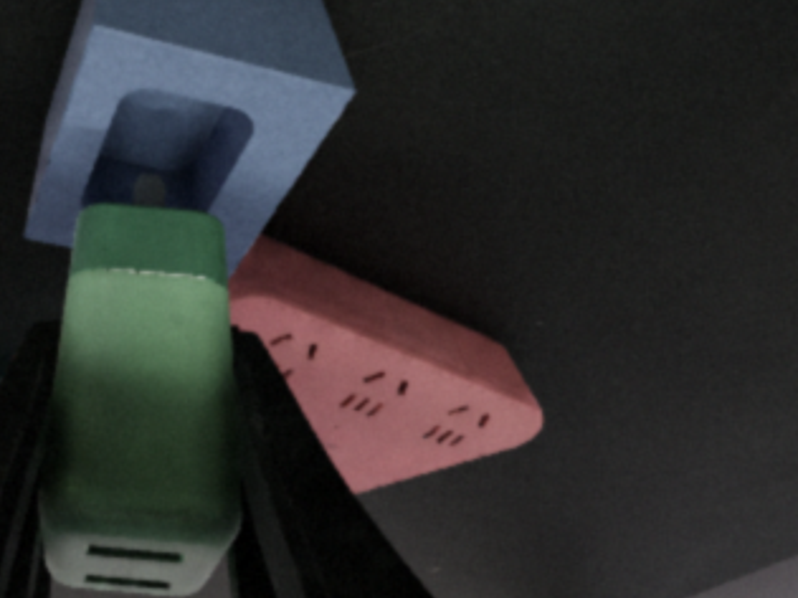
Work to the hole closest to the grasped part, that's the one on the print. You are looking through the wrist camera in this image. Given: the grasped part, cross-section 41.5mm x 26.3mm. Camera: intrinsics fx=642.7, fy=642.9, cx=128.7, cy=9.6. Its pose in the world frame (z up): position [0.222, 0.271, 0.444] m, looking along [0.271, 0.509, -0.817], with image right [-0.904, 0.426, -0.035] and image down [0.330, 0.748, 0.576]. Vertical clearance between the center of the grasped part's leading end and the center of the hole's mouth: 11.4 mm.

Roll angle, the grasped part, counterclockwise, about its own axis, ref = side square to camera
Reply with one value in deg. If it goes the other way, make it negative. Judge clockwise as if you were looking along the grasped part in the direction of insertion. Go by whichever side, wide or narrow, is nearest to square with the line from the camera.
-3

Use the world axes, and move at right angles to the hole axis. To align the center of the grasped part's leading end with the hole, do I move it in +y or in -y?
+y
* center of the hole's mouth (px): [162, 168]

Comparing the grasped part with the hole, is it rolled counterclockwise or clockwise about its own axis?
counterclockwise

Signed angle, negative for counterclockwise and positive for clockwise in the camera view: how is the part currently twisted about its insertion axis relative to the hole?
-13°

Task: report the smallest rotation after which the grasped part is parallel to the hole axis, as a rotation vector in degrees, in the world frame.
[3, -3, 0]
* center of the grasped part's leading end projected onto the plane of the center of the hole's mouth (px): [148, 153]

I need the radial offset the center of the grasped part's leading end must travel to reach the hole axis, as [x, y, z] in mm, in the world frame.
[-0.9, 5.9, 0.0]
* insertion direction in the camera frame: [0.03, -0.58, 0.82]

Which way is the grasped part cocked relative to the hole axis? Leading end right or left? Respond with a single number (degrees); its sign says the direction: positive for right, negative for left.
2

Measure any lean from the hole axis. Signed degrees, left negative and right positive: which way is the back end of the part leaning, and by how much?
-2°
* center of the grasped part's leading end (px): [147, 193]

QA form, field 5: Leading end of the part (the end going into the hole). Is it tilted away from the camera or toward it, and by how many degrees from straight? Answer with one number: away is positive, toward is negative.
-4°

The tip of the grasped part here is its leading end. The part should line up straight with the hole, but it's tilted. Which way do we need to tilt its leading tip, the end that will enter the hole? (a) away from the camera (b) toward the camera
a

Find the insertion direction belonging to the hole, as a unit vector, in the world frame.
[0.00, 0.00, -1.00]

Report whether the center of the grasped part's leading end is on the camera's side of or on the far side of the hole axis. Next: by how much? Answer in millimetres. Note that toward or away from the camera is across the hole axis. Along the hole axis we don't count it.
camera's side, 5.1 mm

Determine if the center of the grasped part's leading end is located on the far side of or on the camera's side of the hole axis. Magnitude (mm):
camera's side, 5.1 mm
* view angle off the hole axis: 49 degrees
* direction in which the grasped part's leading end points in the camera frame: [0.06, -0.64, 0.77]
